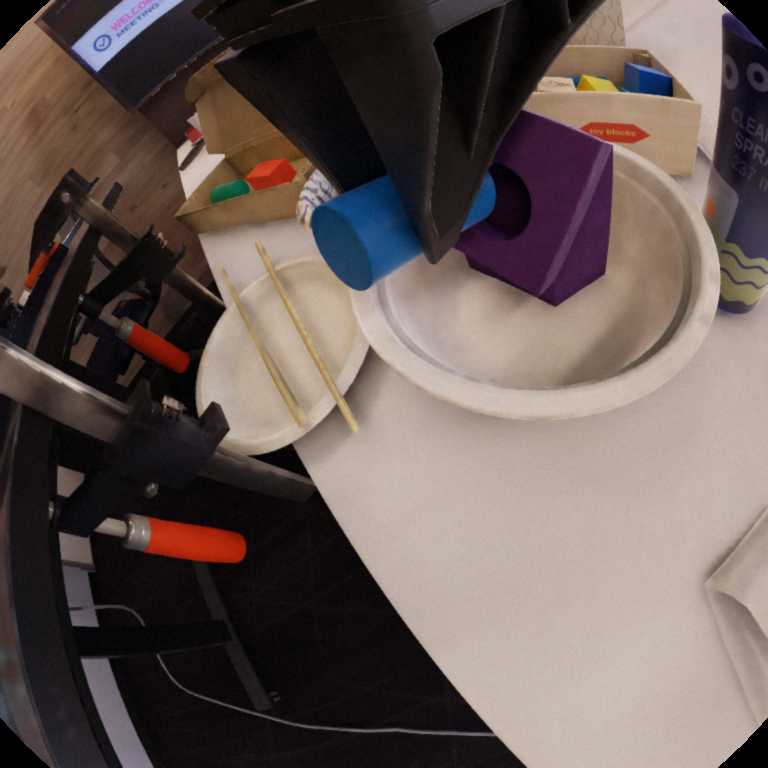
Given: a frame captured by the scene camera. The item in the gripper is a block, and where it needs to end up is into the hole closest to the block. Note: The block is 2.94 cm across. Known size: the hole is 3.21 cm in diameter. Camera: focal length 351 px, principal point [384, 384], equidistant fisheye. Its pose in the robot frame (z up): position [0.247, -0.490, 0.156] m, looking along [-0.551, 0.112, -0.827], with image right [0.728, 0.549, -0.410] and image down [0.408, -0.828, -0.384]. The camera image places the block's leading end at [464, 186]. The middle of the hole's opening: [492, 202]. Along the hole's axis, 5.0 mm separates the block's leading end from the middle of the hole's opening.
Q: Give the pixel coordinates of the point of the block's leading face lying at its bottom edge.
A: [478, 220]
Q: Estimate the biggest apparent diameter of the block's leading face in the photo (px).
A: 75 px
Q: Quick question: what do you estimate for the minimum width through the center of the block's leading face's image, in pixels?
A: 54 px
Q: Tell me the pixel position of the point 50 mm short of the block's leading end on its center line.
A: [362, 236]
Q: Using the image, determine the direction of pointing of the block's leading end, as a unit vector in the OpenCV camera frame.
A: [0.74, -0.60, 0.31]
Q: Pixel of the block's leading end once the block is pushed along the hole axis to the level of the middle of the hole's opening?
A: [470, 185]
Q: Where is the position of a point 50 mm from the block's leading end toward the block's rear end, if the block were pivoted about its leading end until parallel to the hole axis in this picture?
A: [370, 211]
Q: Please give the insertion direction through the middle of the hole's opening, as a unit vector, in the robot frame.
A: [0.00, 0.87, -0.50]
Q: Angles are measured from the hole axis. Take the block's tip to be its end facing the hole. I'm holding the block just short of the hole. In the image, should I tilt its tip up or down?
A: Down
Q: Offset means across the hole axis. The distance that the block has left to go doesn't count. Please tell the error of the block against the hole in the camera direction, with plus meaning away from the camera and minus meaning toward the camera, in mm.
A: +7.0 mm
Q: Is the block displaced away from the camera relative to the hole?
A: Yes
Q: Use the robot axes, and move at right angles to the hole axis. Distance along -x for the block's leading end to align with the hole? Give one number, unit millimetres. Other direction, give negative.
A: -9.8
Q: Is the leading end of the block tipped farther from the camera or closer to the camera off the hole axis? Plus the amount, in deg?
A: closer, 10°
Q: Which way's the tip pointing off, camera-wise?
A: Toward the camera.
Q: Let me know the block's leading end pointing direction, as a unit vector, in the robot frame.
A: [0.12, 0.94, -0.33]
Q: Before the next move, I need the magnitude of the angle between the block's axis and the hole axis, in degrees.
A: 13°
